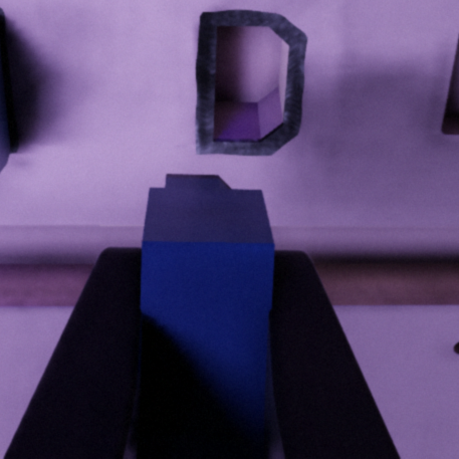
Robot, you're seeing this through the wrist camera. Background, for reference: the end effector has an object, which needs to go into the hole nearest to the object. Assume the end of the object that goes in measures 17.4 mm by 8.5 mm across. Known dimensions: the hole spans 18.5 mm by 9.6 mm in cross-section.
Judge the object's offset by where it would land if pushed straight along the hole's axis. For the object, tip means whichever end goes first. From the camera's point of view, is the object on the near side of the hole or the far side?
The far side.

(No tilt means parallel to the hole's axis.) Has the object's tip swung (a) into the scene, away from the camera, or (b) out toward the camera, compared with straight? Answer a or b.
a

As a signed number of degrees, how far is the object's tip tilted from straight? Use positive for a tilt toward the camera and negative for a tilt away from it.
-23°

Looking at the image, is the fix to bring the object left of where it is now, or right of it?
The fix is to bring it right.
